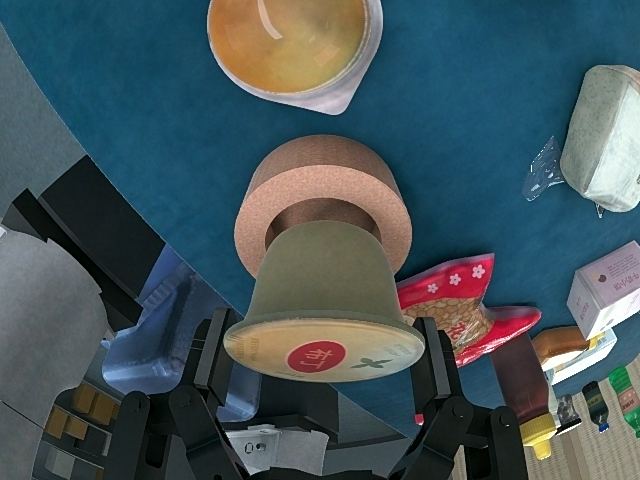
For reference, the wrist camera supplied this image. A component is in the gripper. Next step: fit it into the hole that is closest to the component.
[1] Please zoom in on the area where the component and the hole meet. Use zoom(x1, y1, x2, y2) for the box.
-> zoom(160, 40, 530, 410)
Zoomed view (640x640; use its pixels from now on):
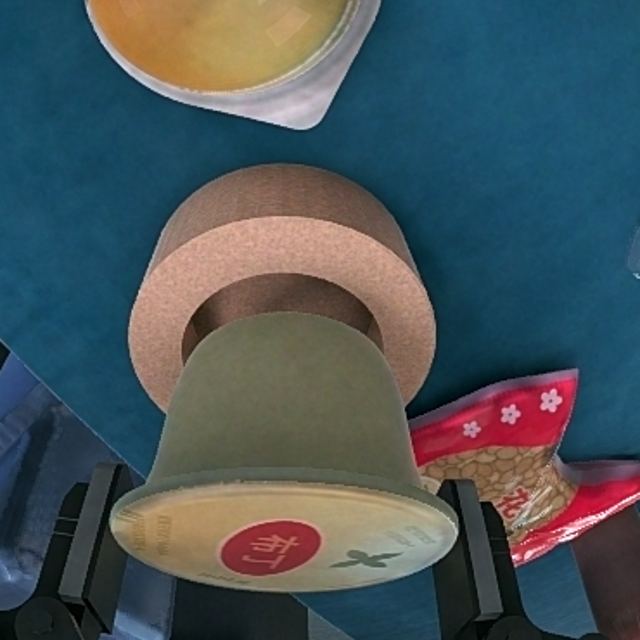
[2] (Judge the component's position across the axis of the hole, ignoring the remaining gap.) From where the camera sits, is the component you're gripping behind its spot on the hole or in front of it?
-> In front
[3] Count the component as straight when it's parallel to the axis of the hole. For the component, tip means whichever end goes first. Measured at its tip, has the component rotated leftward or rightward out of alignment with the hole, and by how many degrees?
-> Rightward, 2°
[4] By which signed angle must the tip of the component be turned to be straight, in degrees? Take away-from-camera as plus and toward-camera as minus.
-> +10°
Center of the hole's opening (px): (282, 359)
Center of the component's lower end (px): (287, 376)
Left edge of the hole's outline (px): (182, 360)
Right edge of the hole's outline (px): (382, 357)
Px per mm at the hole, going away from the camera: 2.4
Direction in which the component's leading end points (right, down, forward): [0.03, -0.77, 0.64]
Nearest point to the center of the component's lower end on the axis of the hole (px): (282, 403)
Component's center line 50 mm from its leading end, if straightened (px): (290, 538)
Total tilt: 10°
